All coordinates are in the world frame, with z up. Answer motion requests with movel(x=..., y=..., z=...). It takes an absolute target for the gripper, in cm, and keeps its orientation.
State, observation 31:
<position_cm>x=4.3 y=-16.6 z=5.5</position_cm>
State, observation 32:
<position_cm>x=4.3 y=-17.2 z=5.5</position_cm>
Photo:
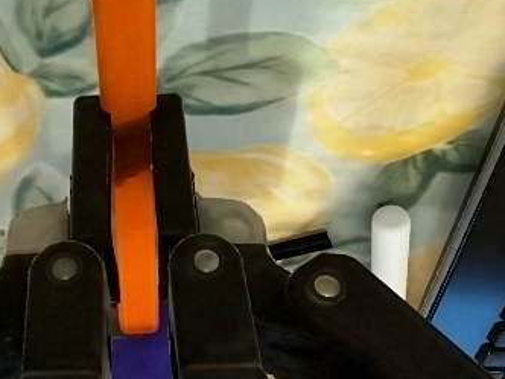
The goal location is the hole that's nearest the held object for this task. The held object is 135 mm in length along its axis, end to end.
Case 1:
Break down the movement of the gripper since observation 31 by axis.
x=0.0 y=-0.6 z=0.0
